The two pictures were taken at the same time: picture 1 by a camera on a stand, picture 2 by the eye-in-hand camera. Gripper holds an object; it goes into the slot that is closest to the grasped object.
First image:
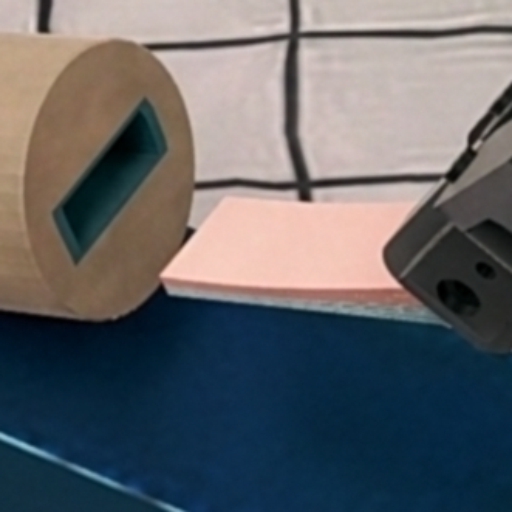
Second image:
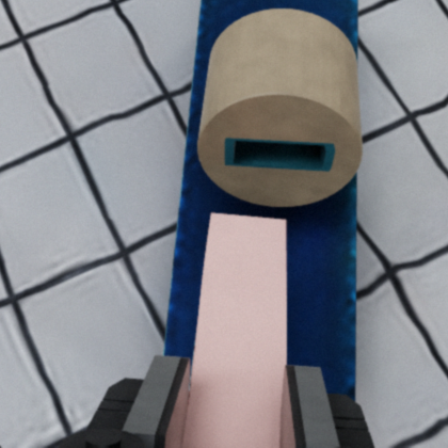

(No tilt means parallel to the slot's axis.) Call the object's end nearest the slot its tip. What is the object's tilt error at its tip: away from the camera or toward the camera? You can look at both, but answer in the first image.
The tip is off by 3° away from the camera.
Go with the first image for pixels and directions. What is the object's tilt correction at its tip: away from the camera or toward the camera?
The tip needs 3° toward the camera.
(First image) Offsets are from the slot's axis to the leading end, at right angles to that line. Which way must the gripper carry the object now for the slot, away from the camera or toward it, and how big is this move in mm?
Away from the camera, 1 mm.
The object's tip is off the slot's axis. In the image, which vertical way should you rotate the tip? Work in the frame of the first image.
Up
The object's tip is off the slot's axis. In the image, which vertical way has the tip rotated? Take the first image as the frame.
Down
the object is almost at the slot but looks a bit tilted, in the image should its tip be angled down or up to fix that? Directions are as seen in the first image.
its tip should be angled up.
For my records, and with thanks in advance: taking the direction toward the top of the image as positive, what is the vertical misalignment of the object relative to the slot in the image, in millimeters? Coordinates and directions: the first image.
-9 mm
